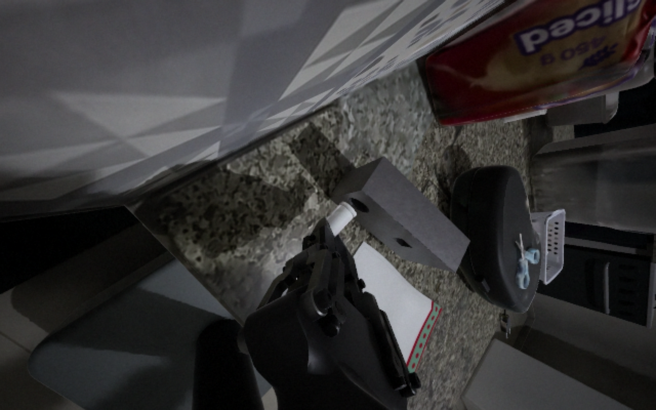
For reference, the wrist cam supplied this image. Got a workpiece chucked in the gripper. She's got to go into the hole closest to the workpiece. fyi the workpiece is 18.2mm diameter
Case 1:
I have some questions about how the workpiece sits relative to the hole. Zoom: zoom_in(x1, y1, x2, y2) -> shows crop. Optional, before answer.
zoom_in(300, 160, 410, 270)
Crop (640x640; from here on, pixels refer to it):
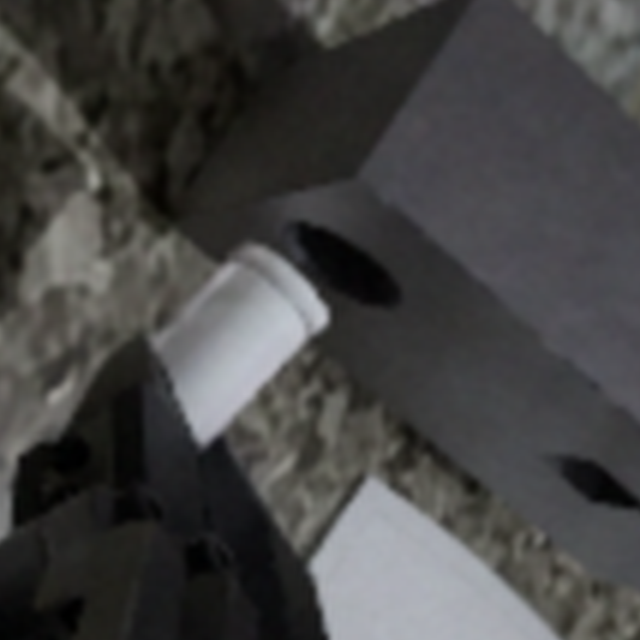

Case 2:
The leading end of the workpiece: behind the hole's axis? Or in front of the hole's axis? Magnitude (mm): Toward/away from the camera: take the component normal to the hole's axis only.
Hard to tell from this view: somewhere between 11.0 mm in front and 1.0 mm behind. A closer look or another angle would help.

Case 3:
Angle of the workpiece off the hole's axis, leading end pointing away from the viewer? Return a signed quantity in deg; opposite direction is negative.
-3

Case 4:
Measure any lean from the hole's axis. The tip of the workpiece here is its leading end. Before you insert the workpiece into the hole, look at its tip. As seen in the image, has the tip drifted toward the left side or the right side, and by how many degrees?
The right side, 10 degrees

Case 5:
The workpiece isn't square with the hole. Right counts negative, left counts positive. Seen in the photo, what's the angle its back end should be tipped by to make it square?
-10°
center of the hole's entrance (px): (338, 265)
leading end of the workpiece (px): (285, 281)
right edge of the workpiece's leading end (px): (328, 320)
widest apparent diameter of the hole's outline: 144 px
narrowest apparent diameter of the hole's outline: 49 px
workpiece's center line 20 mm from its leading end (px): (198, 371)
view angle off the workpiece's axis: 75°
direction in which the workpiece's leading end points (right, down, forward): [0.69, -0.70, 0.20]
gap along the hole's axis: 7.8 mm
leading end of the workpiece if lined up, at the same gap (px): (313, 304)
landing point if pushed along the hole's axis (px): (311, 242)
